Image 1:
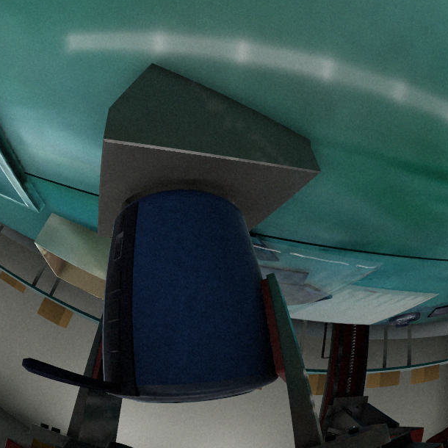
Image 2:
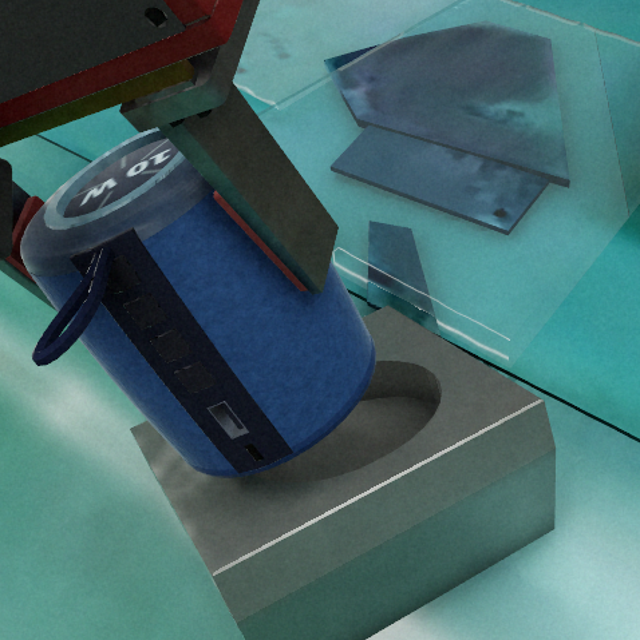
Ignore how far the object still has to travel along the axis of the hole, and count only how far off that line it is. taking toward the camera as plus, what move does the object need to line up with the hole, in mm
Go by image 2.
-9 mm
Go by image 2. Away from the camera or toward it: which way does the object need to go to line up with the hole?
away
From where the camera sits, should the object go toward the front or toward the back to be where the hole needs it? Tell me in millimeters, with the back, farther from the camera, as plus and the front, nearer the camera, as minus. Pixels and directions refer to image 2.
+9 mm
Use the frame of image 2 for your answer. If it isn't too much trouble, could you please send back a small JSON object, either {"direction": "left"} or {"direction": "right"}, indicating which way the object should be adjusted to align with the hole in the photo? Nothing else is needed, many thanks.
{"direction": "right"}
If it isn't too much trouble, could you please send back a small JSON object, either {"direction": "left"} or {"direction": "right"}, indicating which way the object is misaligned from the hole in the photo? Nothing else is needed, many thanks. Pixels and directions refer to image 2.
{"direction": "left"}
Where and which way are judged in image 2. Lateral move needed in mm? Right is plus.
16 mm
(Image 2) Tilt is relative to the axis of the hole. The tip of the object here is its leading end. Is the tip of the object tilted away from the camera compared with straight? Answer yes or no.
yes
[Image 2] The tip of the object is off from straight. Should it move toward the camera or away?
toward
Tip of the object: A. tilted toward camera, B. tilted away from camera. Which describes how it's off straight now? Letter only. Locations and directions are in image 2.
B
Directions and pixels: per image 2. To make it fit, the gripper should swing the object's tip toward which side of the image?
Left
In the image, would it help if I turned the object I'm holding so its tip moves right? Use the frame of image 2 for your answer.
No
